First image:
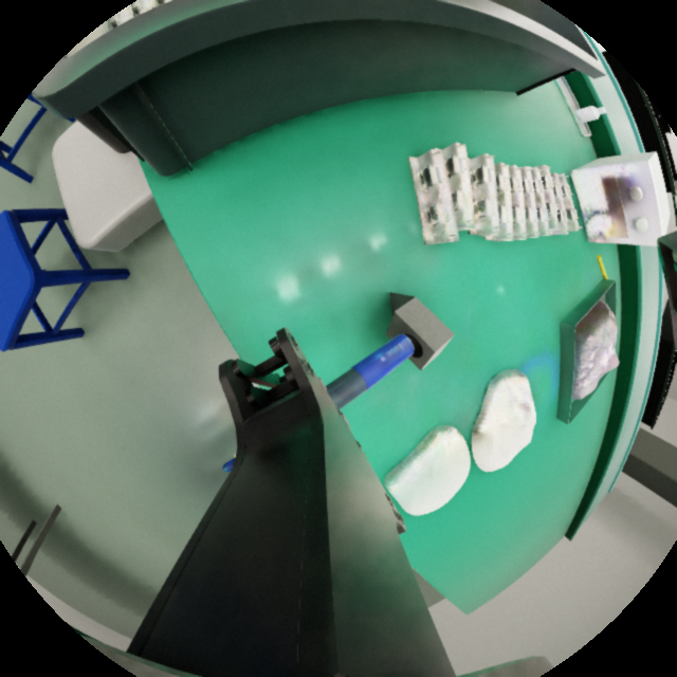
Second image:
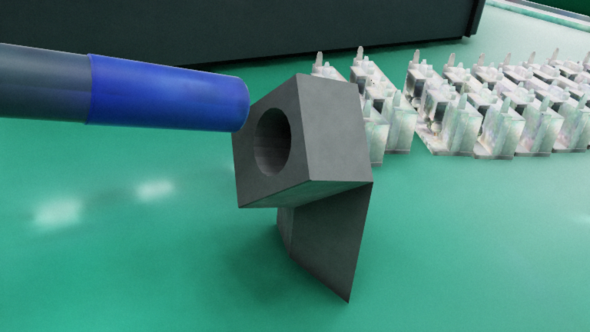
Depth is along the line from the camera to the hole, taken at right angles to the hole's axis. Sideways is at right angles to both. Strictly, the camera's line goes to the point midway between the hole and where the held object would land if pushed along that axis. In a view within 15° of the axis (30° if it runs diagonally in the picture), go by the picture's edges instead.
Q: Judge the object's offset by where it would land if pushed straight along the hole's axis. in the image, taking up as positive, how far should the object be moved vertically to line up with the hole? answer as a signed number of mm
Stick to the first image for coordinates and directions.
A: -3.8 mm

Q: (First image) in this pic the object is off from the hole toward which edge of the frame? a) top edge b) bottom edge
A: a

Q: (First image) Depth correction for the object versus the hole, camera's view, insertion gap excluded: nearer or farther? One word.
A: farther

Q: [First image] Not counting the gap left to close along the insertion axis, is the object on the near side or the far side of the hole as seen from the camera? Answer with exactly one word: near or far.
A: near

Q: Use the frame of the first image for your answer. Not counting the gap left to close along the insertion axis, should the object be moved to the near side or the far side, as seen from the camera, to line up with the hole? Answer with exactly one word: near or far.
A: far
